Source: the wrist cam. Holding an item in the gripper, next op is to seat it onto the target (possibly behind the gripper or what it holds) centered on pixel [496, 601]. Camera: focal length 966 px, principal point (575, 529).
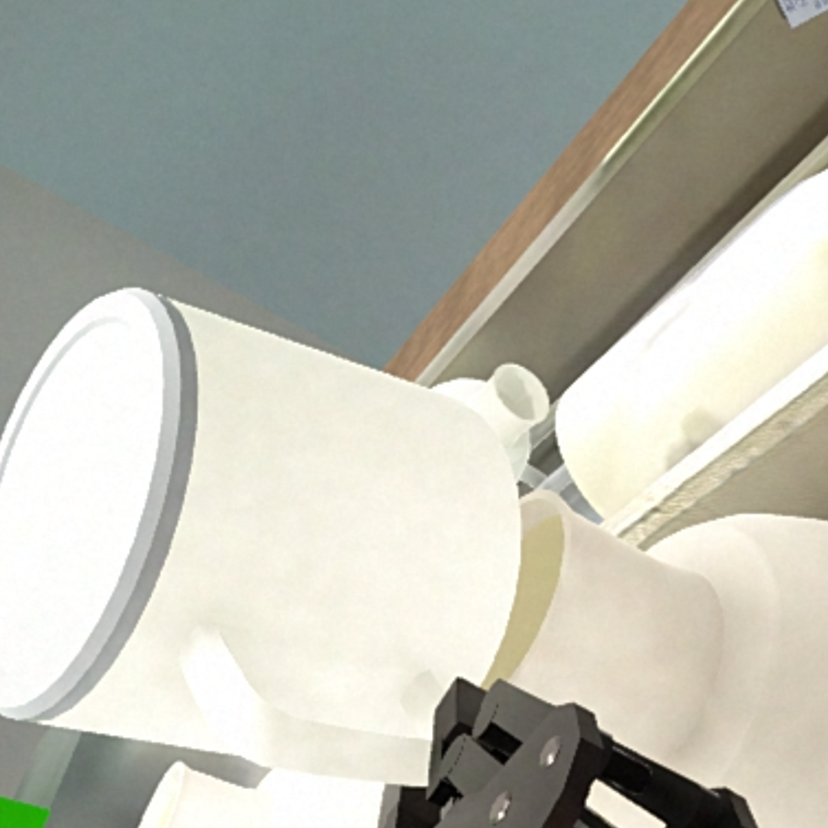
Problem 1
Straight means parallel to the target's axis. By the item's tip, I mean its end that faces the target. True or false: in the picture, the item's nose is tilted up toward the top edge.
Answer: True

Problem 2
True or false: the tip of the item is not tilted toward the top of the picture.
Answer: False

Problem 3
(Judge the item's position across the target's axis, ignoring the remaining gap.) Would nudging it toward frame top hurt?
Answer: No

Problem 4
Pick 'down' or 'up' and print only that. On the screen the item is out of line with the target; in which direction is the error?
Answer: down

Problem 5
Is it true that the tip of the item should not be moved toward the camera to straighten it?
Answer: No

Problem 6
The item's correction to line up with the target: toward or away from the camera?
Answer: Toward

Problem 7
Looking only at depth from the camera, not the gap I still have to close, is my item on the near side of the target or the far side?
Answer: It's on the far side.
